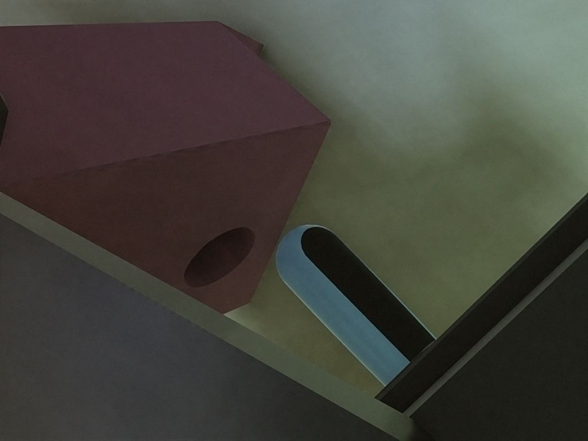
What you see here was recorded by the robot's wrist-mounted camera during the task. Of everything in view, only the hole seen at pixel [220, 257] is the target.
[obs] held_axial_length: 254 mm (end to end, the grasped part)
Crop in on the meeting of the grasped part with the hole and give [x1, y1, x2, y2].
[90, 70, 420, 400]
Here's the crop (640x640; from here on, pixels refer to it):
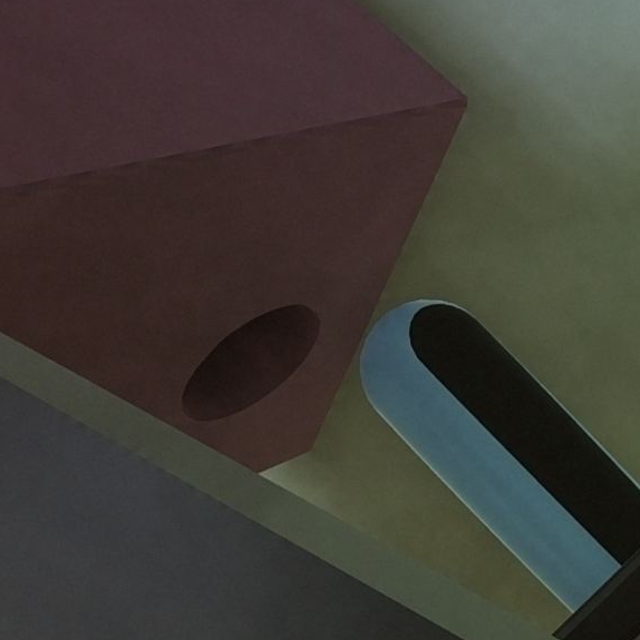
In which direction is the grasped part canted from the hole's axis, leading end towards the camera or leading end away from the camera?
towards
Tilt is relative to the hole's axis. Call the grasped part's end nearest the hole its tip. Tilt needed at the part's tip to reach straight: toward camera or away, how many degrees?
Away, 8°
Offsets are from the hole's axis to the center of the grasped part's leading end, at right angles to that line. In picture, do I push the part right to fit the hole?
No
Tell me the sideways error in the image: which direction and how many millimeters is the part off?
Right, 13.3 mm
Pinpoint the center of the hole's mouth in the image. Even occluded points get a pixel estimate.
x=253, y=363
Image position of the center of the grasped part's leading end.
x=384, y=319
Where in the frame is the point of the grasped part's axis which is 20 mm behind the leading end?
x=514, y=457
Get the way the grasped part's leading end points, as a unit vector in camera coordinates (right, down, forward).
[-0.66, -0.69, 0.29]
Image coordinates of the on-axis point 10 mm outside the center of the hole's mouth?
x=310, y=429
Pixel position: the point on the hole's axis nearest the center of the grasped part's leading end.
x=285, y=400
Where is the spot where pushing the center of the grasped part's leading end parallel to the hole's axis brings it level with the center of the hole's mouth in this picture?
x=350, y=285
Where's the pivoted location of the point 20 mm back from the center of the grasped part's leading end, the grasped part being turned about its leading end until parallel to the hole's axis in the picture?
x=511, y=452
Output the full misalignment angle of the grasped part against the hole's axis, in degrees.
8
